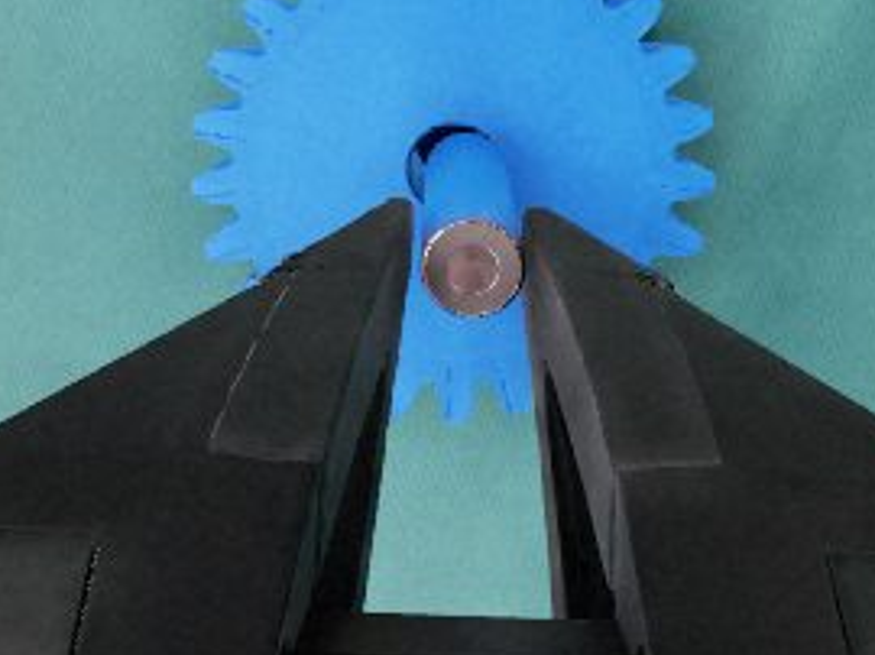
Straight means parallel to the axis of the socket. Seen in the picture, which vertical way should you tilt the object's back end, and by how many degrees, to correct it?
Up, 5.8°

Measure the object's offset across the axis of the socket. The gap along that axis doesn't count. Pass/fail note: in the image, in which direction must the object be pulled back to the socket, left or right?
Left

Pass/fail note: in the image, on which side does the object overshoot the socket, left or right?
Right

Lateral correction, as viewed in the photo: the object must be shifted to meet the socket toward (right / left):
Left
